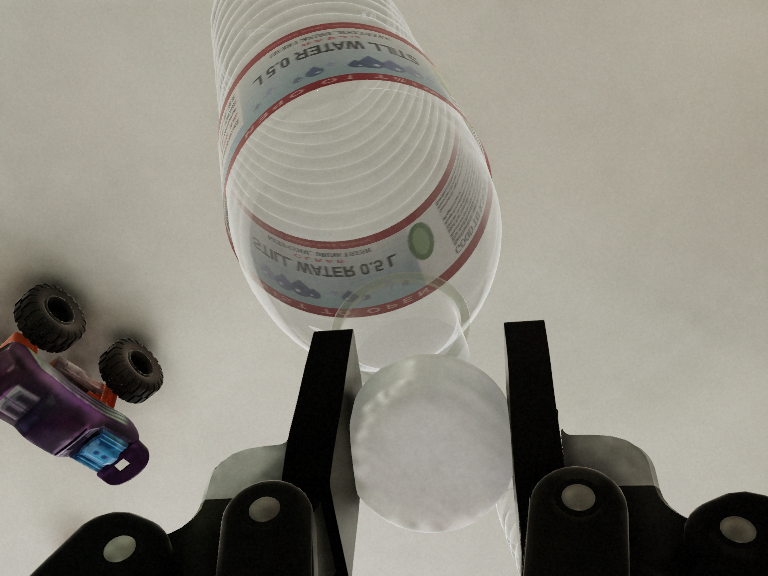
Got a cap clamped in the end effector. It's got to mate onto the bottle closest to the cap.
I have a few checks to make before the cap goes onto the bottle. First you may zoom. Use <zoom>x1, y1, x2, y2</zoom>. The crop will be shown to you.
<zoom>310, 240, 630, 560</zoom>
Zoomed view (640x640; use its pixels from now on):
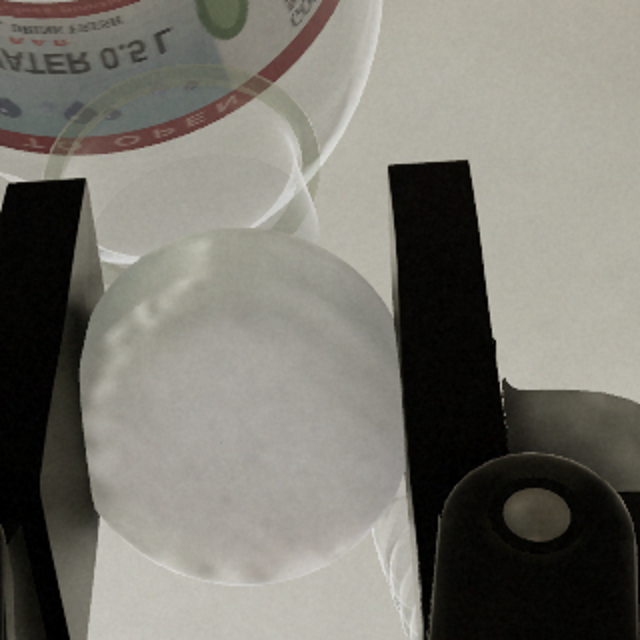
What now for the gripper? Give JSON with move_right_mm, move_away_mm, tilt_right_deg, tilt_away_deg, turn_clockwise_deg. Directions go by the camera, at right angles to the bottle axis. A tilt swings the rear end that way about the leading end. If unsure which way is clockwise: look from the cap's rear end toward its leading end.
{"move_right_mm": 0.0, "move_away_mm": -0.5, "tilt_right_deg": 9, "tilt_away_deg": 22, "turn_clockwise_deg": 0}
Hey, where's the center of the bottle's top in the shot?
(202,250)
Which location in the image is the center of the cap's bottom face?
(242,380)
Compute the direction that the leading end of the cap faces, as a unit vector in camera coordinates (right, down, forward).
[0.08, -0.28, 0.96]
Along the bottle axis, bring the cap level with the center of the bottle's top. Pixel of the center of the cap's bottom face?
(203,254)
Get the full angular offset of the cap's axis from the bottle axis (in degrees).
24 deg
